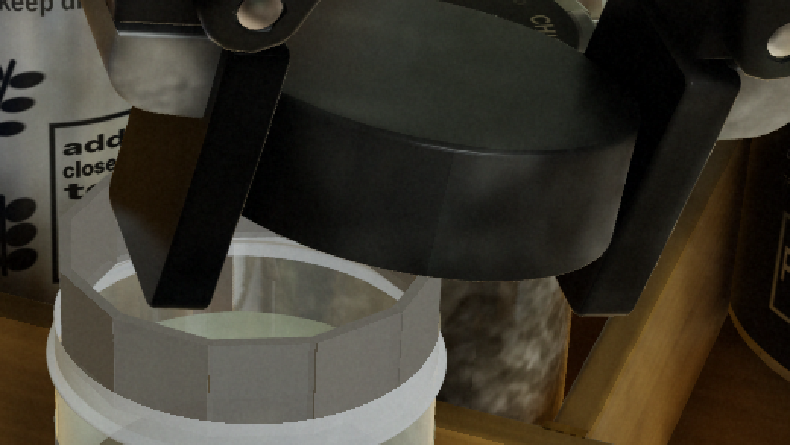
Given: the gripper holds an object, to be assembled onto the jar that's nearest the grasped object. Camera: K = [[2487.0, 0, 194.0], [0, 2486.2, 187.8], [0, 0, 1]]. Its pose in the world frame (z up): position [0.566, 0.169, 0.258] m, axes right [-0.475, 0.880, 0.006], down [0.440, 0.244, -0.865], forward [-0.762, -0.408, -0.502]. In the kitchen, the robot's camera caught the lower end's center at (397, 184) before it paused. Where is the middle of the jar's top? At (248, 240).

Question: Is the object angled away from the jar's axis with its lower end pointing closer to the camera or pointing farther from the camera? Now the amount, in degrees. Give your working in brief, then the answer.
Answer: Lower end at (397, 184)
10 mm back along its center line: (414, 105)
If it were straight, that would be at (401, 109)
The difference has a component of 5.5 px farther from the camera
At about 4.11 px/mm, that's 5.5 / 4.11 = 1.3 mm
Its back end leans asin(1.3 / 10) = 7° that way, so its lower end points closer to the camera
So: 7° closer
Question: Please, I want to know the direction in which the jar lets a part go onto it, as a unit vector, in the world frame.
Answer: [0.00, 0.00, -1.00]
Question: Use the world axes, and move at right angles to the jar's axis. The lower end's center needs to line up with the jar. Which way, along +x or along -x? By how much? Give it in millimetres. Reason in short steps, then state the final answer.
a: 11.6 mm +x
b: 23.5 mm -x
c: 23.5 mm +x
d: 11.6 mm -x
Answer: Move right ≈ -17.1 mm, along [-0.42, 0.91, 0.00]
Move farther from the camera ≈ -4.9 mm, along [-0.91, -0.42, 0.00]
x: -17.1 × -0.42 + -4.9 × -0.91 = 11.6 mm
So: a
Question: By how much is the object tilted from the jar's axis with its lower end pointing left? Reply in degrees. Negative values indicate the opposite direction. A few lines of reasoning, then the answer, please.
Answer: Lower end at (397, 184)
10 mm back along its center line: (414, 105)
If it were straight, that would be at (401, 109)
The difference has a component of 13.9 px right
At about 8.71 px/mm, that's 13.9 / 8.71 = 1.6 mm
Its back end leans asin(1.6 / 10) = 9° that way, so its lower end points left
So: 9
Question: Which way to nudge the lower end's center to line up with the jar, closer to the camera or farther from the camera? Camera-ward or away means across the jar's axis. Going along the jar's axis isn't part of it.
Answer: closer
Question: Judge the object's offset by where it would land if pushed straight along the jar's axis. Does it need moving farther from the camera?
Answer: No.
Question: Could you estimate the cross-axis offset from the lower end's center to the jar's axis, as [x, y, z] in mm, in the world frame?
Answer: [11.6, -13.5, 0.0]
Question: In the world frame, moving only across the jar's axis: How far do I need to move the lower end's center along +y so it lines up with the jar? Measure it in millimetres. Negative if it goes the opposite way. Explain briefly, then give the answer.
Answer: Move right ≈ -17.1 mm, along [-0.42, 0.91, 0.00]
Move farther from the camera ≈ -4.9 mm, along [-0.91, -0.42, 0.00]
y: -17.1 × 0.91 + -4.9 × -0.42 = -13.5 mm
So: -13.5
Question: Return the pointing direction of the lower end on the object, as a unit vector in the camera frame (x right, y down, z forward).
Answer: [-0.17, 0.91, 0.38]
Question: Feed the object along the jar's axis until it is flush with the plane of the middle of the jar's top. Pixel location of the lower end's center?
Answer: (394, 224)
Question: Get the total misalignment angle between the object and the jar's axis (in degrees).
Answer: 12
